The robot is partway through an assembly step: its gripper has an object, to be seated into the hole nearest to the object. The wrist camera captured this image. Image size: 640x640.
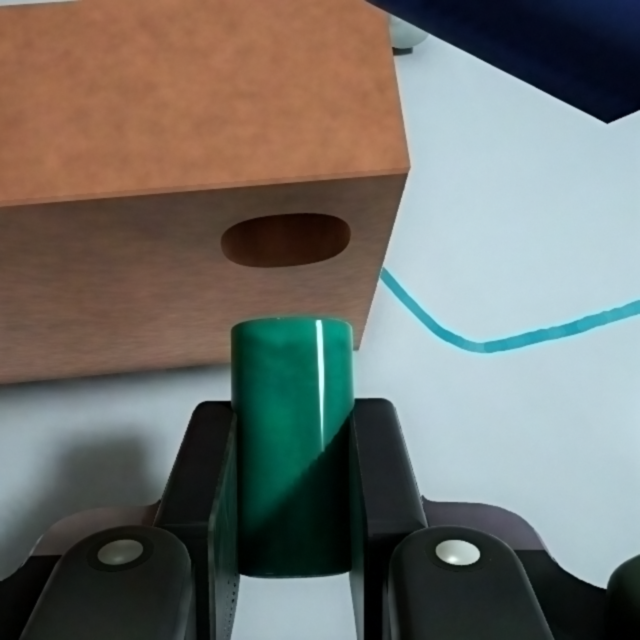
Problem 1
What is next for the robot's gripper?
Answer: Tilt the object's tail end 4° to the right and 5° toward the viewer, pivoting on its leading end. Shift the object 7.1 mm toward the viewer. Then push it straight in.
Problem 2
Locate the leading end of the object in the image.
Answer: (291,329)
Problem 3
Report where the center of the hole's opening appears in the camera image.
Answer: (286,242)
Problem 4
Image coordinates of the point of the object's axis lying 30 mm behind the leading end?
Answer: (295,534)
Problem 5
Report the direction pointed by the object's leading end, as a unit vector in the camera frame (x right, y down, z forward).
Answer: [-0.03, -0.98, 0.21]
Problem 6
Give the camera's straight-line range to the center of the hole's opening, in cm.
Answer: 10.5 cm
